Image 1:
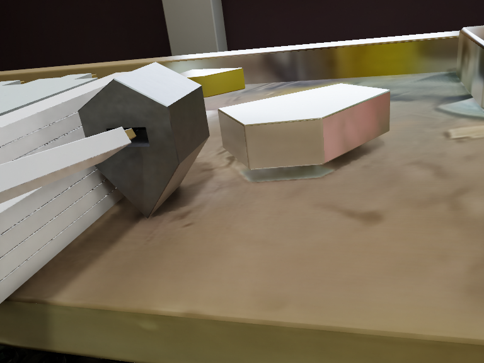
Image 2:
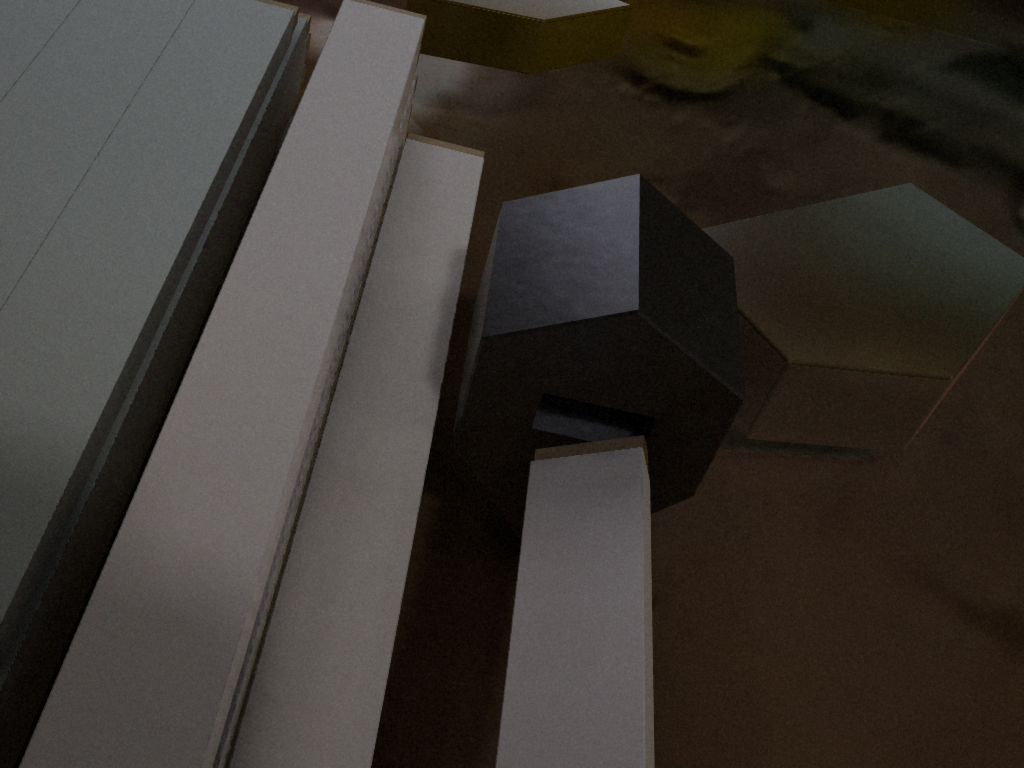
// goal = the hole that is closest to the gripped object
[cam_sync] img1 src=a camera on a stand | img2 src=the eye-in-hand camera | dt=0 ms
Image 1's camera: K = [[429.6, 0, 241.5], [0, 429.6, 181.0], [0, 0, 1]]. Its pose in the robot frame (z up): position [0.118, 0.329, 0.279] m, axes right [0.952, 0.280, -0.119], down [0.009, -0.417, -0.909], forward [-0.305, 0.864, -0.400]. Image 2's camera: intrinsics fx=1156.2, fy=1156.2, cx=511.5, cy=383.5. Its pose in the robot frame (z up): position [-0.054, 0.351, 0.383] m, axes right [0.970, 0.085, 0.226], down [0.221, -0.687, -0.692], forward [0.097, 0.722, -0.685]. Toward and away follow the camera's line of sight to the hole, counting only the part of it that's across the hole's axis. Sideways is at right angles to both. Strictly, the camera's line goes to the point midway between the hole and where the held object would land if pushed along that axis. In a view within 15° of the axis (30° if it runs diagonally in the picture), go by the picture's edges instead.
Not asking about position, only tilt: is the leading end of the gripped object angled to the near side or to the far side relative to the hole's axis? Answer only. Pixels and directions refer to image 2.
Far side
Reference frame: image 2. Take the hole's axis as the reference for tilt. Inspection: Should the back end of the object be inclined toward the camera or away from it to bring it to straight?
The back end should be inclined 8° away from the camera.
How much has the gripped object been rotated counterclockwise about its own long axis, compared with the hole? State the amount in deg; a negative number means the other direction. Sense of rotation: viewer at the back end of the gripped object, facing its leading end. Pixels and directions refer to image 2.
27
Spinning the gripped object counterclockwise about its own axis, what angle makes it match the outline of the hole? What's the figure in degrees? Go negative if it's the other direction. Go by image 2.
-27
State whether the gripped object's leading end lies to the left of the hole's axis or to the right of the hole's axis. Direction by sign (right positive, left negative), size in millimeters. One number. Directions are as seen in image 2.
-0.2
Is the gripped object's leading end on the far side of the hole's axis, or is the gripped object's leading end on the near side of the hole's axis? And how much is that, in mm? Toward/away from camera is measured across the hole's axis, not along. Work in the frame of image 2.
Near side, 0.3 mm
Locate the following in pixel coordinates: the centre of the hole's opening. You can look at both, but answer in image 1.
x=127, y=137
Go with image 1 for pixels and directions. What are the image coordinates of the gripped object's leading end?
x=119, y=142
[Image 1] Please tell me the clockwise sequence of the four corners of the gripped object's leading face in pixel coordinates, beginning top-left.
x=102, y=147, x=131, y=127, x=136, y=136, x=107, y=155
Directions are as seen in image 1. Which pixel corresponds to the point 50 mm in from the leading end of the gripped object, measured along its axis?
x=49, y=167
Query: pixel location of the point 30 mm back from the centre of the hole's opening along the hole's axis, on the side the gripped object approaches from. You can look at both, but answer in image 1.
x=95, y=158
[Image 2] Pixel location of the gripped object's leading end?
x=591, y=450
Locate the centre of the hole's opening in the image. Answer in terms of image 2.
x=593, y=423
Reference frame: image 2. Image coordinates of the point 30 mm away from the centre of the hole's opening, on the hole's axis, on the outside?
x=588, y=535
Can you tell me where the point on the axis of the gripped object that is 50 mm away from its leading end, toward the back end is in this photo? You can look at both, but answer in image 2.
x=582, y=636
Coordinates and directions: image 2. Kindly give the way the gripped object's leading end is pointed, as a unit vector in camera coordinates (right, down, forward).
[0.09, -0.58, 0.81]
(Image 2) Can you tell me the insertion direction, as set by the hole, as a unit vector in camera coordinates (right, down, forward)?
[0.08, -0.69, 0.72]
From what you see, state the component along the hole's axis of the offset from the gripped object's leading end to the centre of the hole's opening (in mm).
8.2 mm
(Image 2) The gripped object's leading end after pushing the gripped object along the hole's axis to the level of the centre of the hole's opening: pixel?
x=592, y=422
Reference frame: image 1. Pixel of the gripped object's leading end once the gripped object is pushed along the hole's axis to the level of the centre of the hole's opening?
x=127, y=136
